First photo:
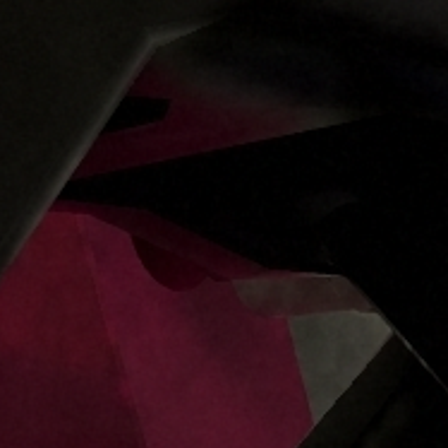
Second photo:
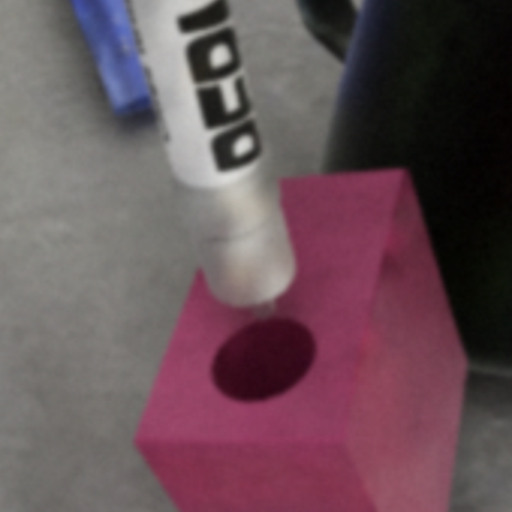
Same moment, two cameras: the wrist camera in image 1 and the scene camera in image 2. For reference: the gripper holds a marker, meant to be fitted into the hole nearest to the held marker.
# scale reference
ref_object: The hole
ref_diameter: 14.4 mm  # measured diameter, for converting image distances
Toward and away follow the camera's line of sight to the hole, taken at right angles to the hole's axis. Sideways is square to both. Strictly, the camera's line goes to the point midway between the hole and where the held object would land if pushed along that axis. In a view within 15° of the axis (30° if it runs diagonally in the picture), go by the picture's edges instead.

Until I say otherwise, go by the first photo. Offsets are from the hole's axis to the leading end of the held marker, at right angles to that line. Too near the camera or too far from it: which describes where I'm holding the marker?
Too far from it.
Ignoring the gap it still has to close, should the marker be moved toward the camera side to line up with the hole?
Yes
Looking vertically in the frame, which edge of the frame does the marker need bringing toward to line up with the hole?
The top edge
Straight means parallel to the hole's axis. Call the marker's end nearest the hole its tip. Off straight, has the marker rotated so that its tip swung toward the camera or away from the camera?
Away from the camera
